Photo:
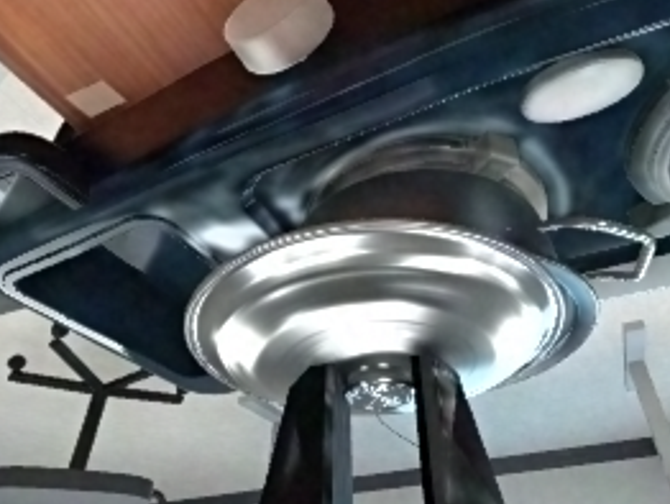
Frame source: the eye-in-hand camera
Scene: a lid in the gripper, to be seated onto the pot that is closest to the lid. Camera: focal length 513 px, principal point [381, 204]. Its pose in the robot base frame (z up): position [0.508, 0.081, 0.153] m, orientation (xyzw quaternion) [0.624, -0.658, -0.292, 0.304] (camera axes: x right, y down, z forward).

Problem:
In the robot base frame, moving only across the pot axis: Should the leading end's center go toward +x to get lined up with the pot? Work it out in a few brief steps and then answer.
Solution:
Move to the right ≈ 13.5 mm, along [0.03, -1.00, 0.00]
Move away from the viewer ≈ 19.9 mm, along [-1.00, -0.03, 0.00]
x: 13.5 × 0.03 + 19.9 × -1.0 = -19.5 mm
Answer: No
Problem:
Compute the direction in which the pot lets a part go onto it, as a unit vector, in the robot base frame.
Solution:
[0.00, 0.00, -1.00]
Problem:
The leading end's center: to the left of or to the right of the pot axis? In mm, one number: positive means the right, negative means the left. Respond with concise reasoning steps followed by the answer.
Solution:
Leading end at [376, 333], pot at [426, 341]
Gap along the axis ≈ 6.2 mm
Pushed straight on, it lands at [376, 311]
Its miss has a component of 47.7 px to the left
Scale that way ≈ 3.54 px/mm
Offset = 47.7 / 3.54 = 13.5 mm
Answer: -13.5
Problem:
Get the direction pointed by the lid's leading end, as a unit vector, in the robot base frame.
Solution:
[-0.05, 0.02, -1.00]
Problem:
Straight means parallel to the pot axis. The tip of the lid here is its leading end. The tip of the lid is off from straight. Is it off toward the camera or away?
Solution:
away
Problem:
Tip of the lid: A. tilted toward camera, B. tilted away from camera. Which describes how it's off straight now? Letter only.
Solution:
B
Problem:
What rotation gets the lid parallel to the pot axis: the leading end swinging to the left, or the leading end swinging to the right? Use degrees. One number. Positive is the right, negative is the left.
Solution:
1
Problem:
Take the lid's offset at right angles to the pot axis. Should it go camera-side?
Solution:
No.
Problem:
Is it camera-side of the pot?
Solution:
Yes.
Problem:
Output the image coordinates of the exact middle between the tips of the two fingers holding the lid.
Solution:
[377, 373]
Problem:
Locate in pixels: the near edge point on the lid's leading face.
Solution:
[359, 213]
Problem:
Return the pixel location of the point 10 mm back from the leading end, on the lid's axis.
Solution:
[378, 369]
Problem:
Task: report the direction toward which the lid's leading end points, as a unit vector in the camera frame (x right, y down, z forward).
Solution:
[-0.05, -0.73, 0.68]
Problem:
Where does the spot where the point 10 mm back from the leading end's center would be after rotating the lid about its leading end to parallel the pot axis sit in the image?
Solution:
[377, 370]
